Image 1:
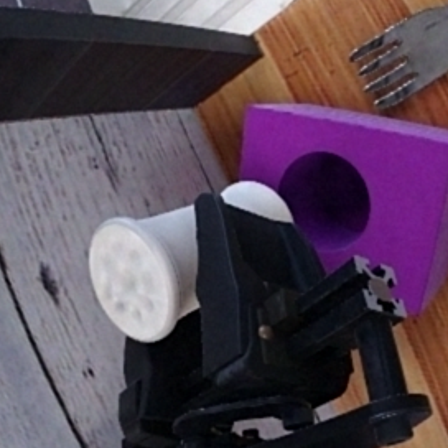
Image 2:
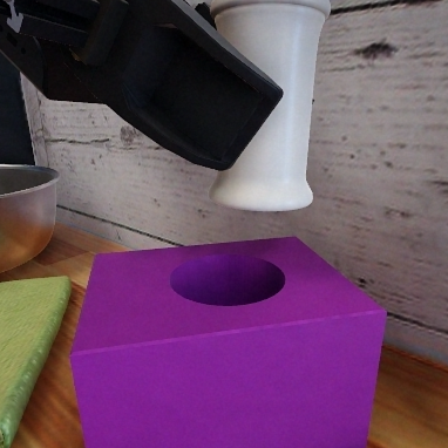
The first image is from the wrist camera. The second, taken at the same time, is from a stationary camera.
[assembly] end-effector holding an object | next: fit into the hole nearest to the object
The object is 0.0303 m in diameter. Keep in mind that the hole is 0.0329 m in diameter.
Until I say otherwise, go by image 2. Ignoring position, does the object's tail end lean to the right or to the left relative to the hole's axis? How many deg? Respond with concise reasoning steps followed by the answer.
Leading end at (259, 200)
50 mm back along its center line: (269, 7)
If it were straight, that would be at (263, 5)
The difference has a component of 6.5 px to the right
At about 3.99 px/mm, that's 6.5 / 3.99 = 1.6 mm
Its tail end leans asin(1.6 / 50) = 2° that way, so its leading end points to the left
=> Right, 2°

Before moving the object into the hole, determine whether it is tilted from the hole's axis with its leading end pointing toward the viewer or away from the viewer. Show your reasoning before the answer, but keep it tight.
Leading end at (259, 200)
50 mm back along its center line: (269, 7)
If it were straight, that would be at (263, 5)
The difference has a component of 2.3 px away from the viewer
At about 0.96 px/mm, that's 2.3 / 0.96 = 2.4 mm
Its tail end leans asin(2.4 / 50) = 3° that way, so its leading end points toward the viewer
=> Toward

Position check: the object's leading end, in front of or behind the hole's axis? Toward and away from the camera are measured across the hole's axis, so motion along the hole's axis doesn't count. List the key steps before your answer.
Image 2: leading end at (259, 200), hole at (227, 276)
Image 1: leading end at (255, 230), hole at (321, 203)
Let g be the gap along the axis, d the offset away from image 2's camera, and s the offset to the right in image 2
s ≈ 9.1 mm
In image 2 it looks 22.1 mm out along the axis: 0.9 g + 0.44 d - 0.02 s = 22.1
In image 1 it looks 0.1 mm across the axis (down is positive): 0.65 d - 0.76 s = 0.1
Solving: g = 19.5 mm, d = 10.8 mm
=> Behind

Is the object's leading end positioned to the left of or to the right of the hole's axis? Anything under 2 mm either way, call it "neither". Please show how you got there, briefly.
Leading end at (259, 200), hole at (227, 276)
Gap along the axis ≈ 19.6 mm
Pushed straight in, it lands at (258, 261)
Its miss has a component of 30.6 px to the right
Scale that way ≈ 3.36 px/mm
Offset = 30.6 / 3.36 = 9.1 mm
=> Right
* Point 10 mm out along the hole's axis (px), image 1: (307, 208)
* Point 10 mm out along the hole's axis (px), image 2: (227, 243)
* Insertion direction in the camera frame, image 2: [0.01, 0.94, 0.33]
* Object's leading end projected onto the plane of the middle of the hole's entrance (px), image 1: (287, 217)
